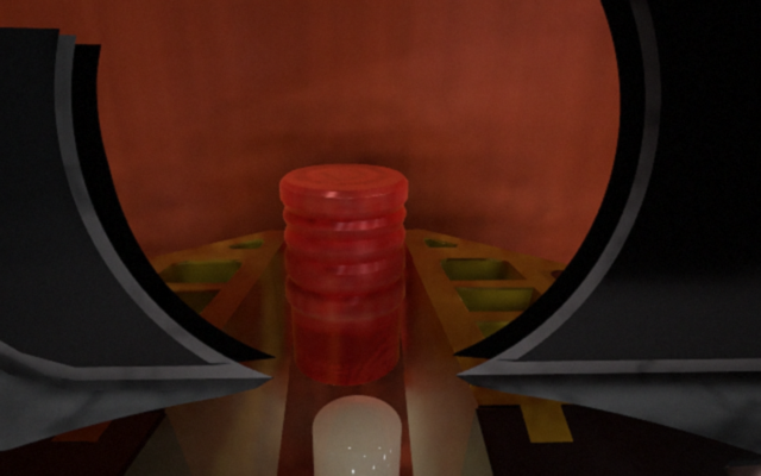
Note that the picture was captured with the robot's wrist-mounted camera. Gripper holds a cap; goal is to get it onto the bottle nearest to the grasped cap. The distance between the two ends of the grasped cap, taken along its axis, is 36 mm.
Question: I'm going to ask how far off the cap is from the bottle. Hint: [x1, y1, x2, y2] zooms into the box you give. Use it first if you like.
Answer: [140, 6, 610, 476]
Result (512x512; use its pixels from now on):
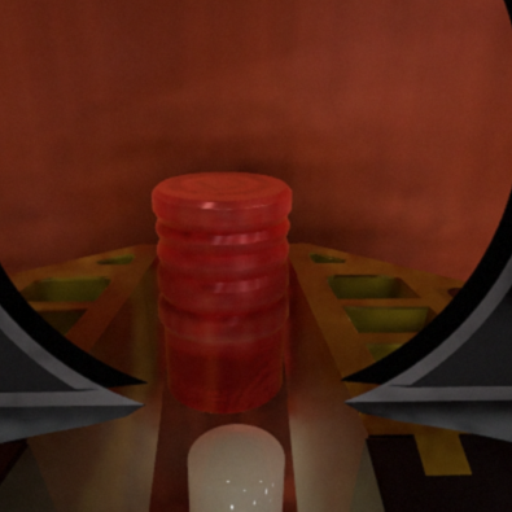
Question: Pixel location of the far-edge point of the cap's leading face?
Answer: (226, 351)
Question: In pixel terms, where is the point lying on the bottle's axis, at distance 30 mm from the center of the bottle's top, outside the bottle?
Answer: (237, 320)
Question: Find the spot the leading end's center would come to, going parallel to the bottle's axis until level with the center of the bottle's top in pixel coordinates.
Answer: (225, 446)
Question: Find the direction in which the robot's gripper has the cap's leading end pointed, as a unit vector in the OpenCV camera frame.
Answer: [-0.01, 0.94, 0.34]
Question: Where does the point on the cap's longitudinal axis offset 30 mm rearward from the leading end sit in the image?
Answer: (223, 223)
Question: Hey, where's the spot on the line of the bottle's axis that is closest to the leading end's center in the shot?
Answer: (236, 390)
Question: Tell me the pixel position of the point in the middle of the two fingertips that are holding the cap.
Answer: (225, 269)
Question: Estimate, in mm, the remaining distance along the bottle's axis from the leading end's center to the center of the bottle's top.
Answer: 15.5 mm
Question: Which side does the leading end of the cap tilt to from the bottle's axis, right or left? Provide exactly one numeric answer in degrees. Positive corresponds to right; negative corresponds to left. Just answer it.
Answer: 1
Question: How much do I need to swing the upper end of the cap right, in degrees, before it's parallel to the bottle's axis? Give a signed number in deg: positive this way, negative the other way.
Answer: 1
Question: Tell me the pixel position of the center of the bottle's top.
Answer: (236, 456)
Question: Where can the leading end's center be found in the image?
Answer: (225, 380)
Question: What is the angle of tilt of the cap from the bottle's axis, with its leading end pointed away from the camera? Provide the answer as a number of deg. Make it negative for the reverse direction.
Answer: -4
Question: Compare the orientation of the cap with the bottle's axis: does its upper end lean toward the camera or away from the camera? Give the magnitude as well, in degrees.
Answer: away, 4 degrees
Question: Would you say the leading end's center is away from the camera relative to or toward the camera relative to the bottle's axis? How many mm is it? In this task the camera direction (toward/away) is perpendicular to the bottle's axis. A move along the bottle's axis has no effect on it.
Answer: away, 2.8 mm
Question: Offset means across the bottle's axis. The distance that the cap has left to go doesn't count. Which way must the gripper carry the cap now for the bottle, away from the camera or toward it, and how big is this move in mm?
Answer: Toward the camera, 2.8 mm.
